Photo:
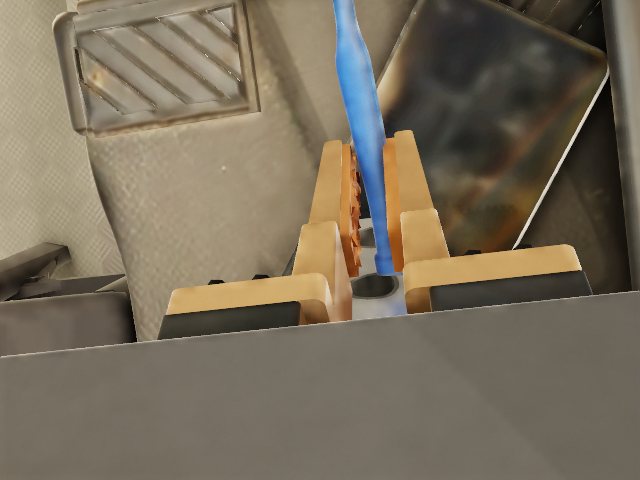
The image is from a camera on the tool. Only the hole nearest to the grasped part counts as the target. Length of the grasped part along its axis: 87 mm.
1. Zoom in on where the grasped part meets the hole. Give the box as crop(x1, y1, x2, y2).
crop(300, 170, 480, 350)
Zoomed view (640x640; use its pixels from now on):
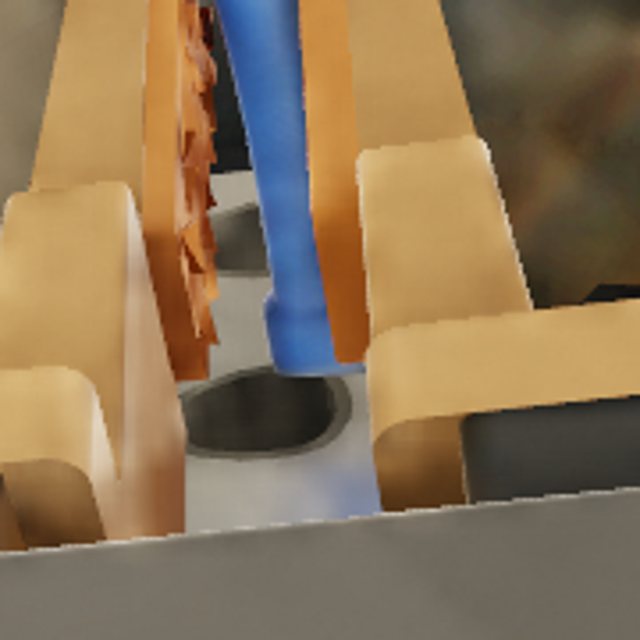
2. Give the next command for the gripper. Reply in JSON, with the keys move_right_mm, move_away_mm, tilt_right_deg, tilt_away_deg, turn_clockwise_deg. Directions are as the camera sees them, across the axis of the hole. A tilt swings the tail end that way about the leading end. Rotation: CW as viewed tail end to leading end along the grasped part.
{"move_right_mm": -6.0, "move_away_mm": 2.5, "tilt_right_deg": 1, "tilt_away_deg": 5, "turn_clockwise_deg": 0}
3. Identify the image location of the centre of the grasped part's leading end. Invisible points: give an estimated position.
(327, 373)
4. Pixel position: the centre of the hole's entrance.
(257, 411)
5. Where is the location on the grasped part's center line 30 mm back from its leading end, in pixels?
(273, 83)
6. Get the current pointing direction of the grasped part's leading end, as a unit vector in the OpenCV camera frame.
[0.20, 0.72, 0.66]
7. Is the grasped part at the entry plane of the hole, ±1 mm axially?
No
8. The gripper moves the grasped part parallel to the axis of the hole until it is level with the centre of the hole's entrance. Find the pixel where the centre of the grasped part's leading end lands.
(334, 418)
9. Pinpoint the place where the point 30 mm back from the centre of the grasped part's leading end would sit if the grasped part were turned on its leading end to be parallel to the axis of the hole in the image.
(274, 61)
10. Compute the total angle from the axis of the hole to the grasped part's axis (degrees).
5°
